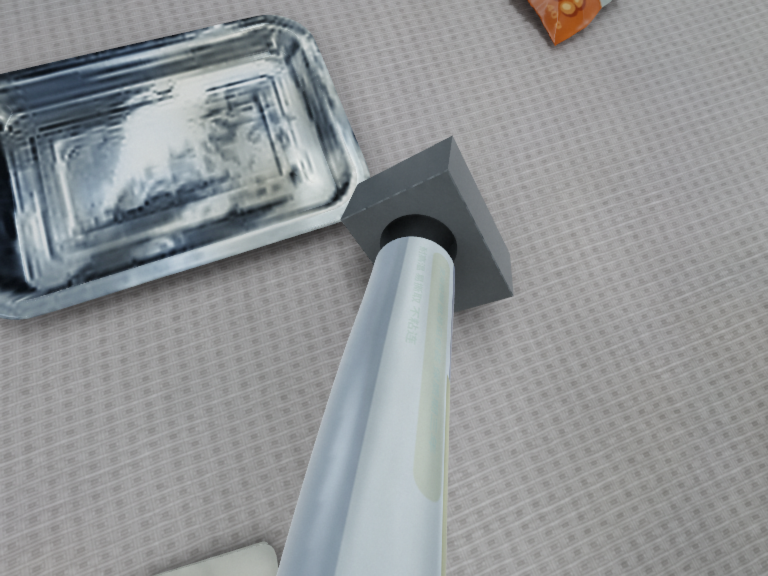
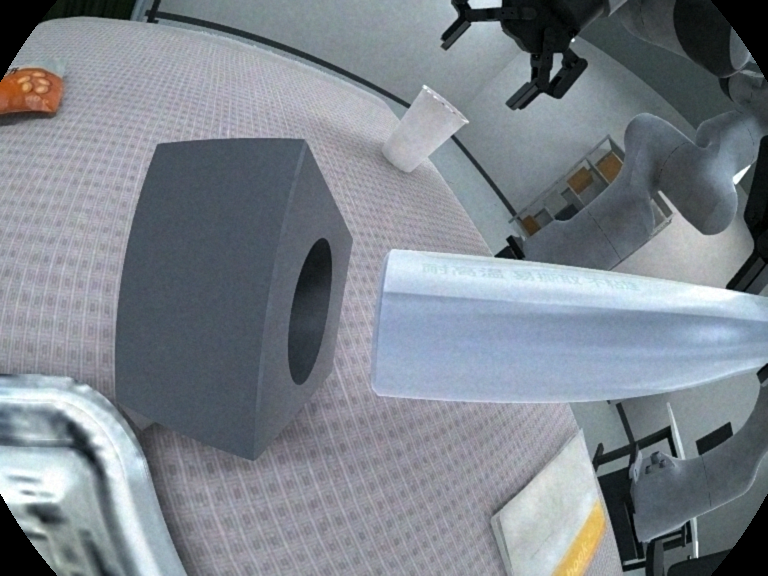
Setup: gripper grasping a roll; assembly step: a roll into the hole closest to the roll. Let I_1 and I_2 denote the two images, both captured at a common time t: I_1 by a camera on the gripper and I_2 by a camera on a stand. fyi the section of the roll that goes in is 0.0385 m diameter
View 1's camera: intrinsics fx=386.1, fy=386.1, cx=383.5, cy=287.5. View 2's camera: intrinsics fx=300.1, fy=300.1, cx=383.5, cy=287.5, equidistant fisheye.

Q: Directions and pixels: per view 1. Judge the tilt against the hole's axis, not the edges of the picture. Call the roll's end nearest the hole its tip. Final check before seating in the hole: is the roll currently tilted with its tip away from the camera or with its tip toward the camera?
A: It is tilted with its tip 6° away from the camera.
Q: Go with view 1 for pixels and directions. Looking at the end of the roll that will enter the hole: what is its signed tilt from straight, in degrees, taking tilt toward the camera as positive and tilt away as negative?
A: -6°
